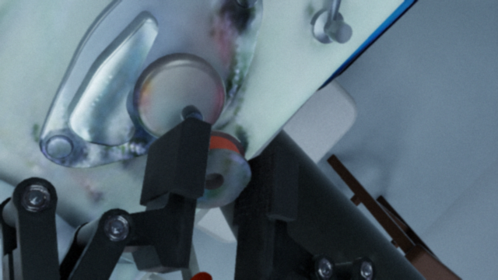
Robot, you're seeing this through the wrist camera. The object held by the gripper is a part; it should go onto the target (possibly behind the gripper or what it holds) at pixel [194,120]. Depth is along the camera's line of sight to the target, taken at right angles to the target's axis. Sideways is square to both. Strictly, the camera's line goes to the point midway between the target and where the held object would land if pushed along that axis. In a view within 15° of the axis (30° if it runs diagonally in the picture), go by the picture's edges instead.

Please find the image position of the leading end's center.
[206, 159]
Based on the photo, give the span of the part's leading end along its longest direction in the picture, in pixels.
77
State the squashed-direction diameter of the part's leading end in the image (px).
56
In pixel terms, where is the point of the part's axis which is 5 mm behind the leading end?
[209, 171]
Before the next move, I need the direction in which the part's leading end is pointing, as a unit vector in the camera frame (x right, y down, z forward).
[-0.22, -0.63, 0.75]
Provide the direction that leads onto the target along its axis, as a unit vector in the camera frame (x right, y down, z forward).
[-0.35, -0.45, 0.82]
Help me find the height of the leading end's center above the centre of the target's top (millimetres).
5.2
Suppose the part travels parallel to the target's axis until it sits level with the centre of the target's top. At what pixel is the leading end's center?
[201, 150]
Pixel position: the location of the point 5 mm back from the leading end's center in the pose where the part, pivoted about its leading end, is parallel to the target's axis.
[211, 168]
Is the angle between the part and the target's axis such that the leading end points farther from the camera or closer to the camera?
closer
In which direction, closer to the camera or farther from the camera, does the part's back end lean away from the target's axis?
farther
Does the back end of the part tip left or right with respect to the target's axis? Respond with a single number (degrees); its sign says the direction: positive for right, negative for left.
-11.0
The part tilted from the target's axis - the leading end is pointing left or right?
right
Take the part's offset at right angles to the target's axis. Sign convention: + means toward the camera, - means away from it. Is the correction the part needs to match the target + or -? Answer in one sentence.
The correction is +.
